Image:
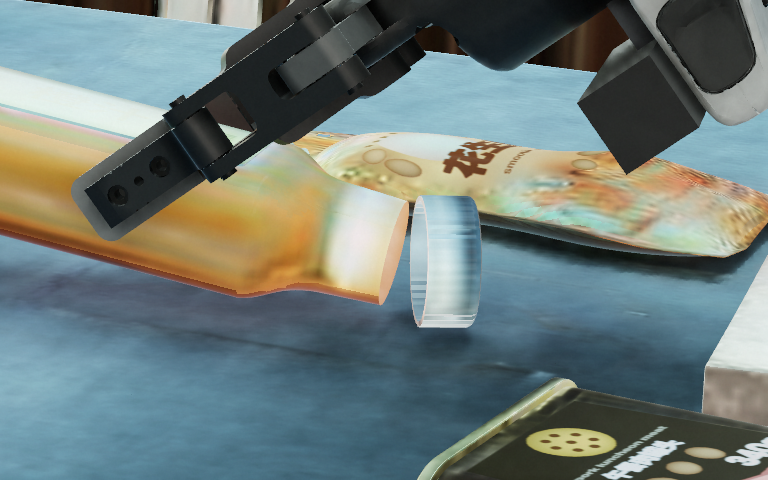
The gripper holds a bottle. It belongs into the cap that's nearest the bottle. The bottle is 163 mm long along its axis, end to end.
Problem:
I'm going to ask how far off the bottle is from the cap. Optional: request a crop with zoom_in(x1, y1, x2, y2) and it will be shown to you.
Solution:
zoom_in(130, 80, 480, 430)
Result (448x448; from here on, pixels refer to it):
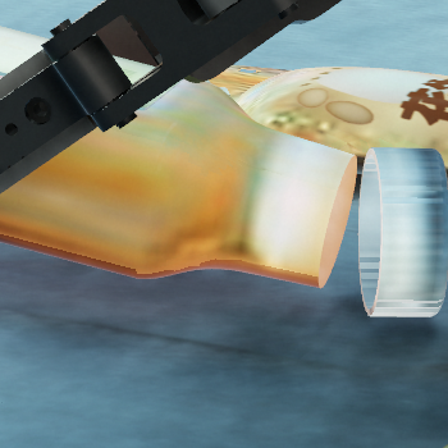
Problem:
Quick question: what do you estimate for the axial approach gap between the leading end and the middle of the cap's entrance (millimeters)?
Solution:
7
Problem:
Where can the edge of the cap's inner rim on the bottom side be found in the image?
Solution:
[369, 310]
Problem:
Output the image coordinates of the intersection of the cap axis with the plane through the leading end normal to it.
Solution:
[339, 231]
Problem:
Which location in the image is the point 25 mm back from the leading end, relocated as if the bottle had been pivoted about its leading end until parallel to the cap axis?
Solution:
[234, 220]
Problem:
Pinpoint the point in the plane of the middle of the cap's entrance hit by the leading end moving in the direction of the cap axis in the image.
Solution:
[368, 222]
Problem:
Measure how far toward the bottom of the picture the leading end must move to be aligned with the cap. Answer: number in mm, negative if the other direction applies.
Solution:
2
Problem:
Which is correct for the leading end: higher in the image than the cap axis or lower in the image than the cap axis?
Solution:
Higher
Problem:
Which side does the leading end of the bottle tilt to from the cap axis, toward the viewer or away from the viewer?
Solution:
Toward
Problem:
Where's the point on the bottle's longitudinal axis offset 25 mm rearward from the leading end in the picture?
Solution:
[238, 195]
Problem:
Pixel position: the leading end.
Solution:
[338, 221]
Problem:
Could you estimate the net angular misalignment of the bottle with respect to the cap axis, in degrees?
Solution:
21
